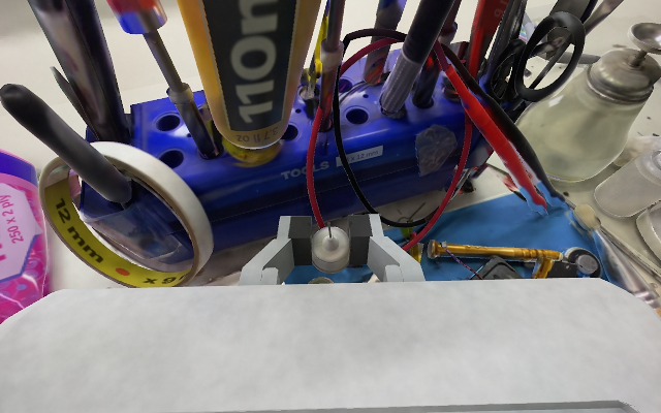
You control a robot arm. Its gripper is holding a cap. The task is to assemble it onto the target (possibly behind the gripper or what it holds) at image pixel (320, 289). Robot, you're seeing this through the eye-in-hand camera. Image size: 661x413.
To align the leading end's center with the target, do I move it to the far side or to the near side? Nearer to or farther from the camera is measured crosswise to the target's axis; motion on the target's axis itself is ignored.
Near side
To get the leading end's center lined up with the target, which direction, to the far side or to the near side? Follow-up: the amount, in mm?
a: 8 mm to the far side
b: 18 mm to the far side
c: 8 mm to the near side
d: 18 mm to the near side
c
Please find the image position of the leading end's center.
(330, 253)
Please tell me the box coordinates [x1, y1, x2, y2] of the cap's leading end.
[310, 235, 351, 273]
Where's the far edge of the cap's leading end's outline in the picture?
(329, 235)
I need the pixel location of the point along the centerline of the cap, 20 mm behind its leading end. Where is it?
(330, 236)
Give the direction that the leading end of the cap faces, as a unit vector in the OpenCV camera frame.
[0.00, 0.49, 0.87]
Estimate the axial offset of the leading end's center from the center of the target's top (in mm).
32
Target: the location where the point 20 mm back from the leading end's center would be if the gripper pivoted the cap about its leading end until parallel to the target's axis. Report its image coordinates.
(330, 236)
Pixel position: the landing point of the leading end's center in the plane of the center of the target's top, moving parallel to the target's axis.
(330, 274)
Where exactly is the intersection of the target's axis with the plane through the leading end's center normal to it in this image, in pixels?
(318, 270)
